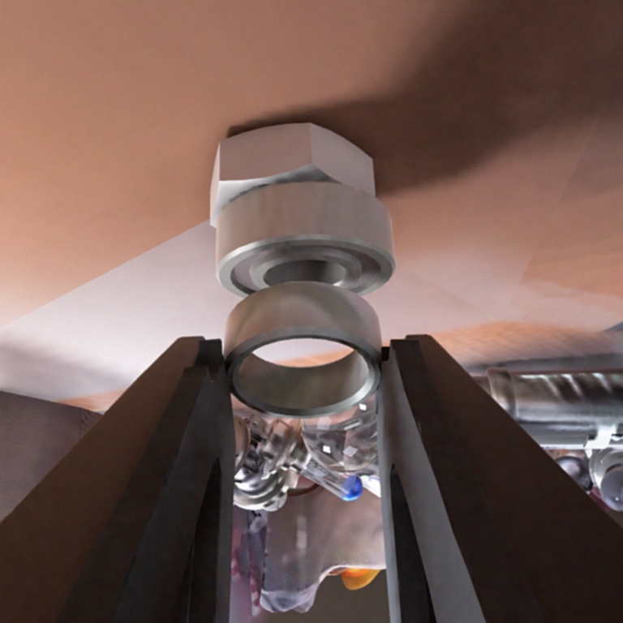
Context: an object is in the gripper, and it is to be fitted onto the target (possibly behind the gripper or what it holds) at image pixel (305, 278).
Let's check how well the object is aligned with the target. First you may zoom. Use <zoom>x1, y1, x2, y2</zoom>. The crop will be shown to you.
<zoom>160, 150, 480, 470</zoom>
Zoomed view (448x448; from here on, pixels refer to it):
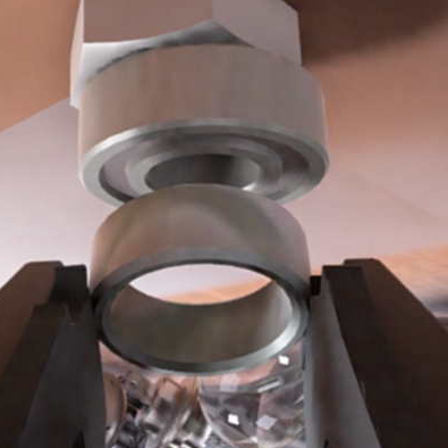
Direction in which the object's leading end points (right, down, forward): [-0.03, -0.77, 0.63]
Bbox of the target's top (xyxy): [79, 124, 329, 221]
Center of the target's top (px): [204, 179]
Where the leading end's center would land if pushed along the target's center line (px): [198, 173]
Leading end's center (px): [199, 250]
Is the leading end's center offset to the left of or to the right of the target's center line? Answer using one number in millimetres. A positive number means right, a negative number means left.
0
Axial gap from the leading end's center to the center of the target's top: 7 mm
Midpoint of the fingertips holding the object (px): [201, 313]
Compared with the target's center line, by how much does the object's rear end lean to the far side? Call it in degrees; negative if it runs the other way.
-20.2
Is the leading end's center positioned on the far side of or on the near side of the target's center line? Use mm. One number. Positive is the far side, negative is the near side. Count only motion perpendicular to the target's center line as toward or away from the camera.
-1
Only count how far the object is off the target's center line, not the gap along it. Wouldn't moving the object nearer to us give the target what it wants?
No
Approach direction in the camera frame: [-0.02, -0.94, 0.33]
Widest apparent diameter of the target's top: 250 px
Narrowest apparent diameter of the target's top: 97 px
